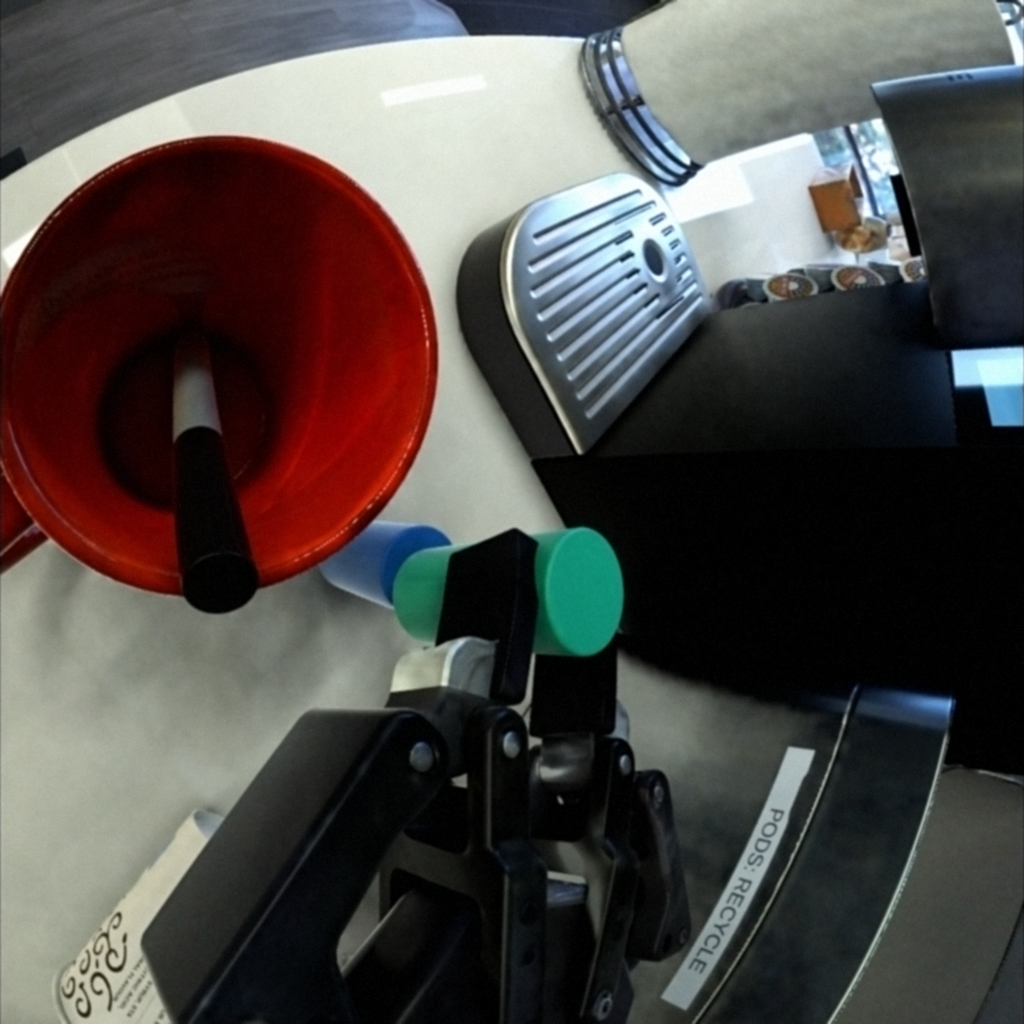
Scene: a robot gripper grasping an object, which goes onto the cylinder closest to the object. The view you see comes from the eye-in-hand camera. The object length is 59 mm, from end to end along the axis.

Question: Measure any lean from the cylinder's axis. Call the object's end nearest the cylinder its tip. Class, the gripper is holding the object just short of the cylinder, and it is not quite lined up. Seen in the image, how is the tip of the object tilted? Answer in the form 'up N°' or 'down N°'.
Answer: down 10.0°
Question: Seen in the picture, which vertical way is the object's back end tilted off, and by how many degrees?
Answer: Up, 10.0°
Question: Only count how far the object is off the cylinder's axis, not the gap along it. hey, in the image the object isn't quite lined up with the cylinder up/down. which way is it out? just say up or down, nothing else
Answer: down
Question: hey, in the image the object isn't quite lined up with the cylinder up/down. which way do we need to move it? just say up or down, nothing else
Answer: up
